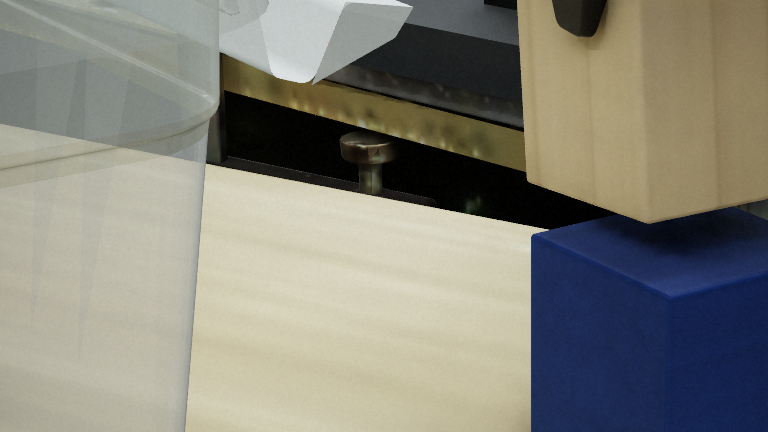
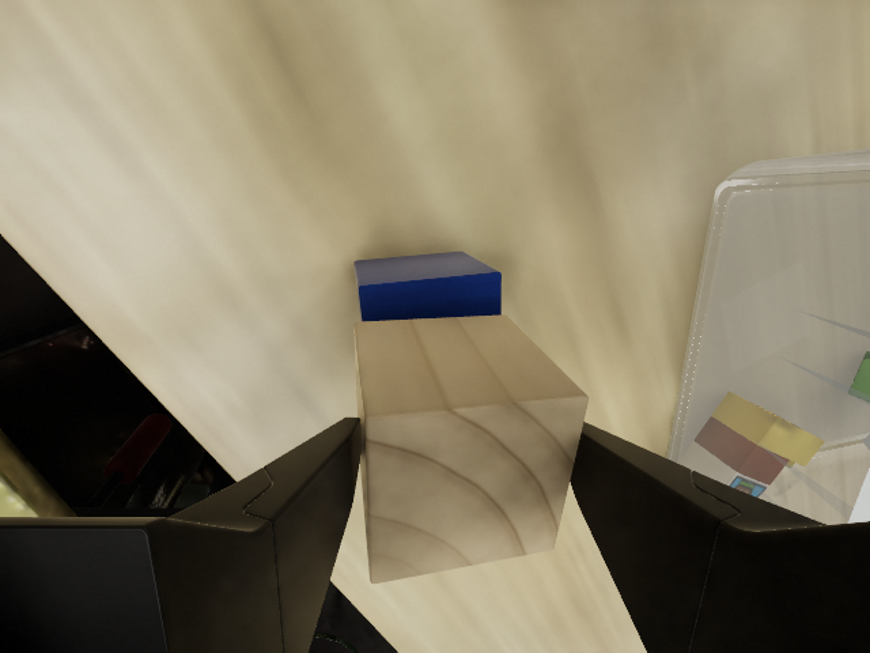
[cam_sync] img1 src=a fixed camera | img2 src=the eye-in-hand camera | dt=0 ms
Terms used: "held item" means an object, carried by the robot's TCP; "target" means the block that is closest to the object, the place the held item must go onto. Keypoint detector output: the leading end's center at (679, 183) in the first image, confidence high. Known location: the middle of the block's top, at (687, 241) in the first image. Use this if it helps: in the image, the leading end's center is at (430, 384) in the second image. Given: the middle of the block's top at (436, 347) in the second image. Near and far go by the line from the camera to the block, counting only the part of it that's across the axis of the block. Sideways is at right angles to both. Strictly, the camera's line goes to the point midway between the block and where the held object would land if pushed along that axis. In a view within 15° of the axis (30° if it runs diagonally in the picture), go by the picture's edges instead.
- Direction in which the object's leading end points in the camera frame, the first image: [0.07, 0.97, 0.25]

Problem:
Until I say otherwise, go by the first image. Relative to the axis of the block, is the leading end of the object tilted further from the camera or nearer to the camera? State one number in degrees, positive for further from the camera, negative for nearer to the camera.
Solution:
-3.7

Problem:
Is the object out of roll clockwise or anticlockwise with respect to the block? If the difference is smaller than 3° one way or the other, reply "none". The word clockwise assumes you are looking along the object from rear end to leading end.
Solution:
Clockwise

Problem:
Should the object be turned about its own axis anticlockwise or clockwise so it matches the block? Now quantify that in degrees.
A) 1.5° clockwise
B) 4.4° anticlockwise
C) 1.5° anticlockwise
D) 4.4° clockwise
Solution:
B
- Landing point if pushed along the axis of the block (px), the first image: (678, 227)

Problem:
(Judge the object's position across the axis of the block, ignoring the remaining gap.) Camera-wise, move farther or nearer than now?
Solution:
Nearer

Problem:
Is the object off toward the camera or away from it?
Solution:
away

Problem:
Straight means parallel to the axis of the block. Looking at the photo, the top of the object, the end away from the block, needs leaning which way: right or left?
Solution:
right

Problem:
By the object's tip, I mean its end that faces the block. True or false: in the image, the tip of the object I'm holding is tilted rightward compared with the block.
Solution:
True
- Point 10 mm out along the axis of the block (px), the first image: (688, 200)
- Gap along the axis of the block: 0.010 m
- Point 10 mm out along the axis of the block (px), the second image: (442, 358)
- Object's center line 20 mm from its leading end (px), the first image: (675, 98)
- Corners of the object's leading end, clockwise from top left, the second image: (353, 320), (507, 313), (492, 435), (358, 451)
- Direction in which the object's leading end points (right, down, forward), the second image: [-0.22, -0.40, 0.89]
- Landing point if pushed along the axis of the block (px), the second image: (425, 371)

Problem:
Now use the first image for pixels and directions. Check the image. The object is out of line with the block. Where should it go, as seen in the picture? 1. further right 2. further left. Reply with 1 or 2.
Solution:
1

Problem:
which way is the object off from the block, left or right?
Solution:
left

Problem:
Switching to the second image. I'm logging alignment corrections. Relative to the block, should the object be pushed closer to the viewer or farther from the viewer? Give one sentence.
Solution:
It should be pushed closer to the viewer.
